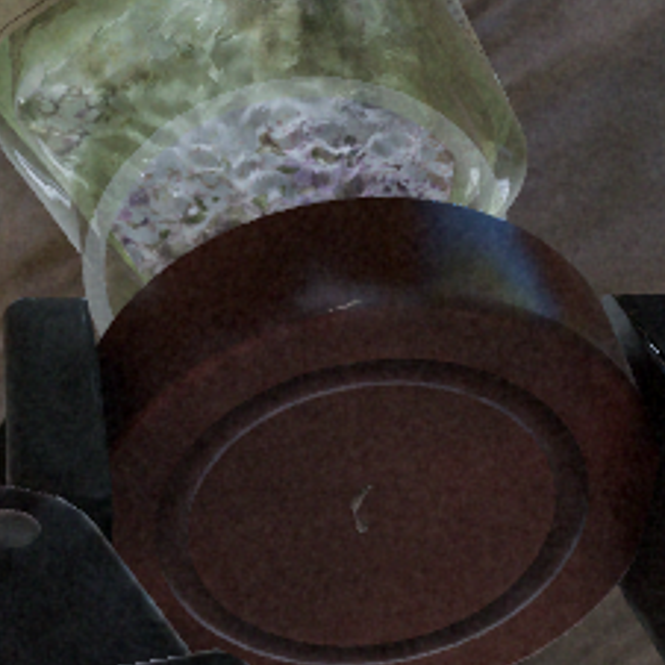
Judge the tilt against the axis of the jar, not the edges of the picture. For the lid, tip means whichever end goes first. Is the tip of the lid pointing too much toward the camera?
Yes
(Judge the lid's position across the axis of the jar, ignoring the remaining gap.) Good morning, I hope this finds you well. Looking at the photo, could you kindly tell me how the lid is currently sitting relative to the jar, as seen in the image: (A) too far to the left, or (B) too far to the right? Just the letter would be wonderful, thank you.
B
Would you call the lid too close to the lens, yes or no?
No
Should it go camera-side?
Yes.
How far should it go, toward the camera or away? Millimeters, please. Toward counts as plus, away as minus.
+1.9 mm
